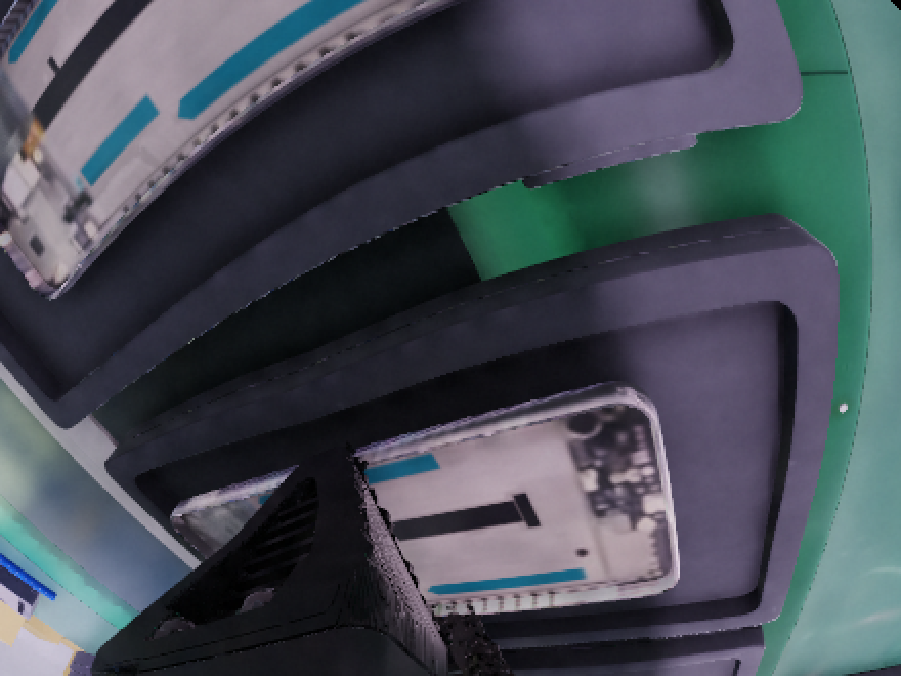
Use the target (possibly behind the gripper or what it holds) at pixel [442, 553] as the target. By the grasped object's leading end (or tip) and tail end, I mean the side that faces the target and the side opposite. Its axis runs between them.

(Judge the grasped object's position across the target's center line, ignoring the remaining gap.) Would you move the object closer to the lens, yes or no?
No

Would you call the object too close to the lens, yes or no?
Yes

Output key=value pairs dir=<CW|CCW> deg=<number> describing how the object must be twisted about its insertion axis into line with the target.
dir=CW deg=2

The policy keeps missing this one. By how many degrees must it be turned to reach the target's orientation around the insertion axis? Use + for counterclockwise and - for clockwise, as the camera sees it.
-2°

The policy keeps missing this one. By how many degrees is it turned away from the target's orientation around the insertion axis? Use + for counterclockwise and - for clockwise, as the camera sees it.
2°

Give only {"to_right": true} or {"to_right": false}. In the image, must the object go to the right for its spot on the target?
{"to_right": true}

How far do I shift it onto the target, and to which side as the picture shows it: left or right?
15.8 mm to the right

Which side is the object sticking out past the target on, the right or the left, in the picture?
left
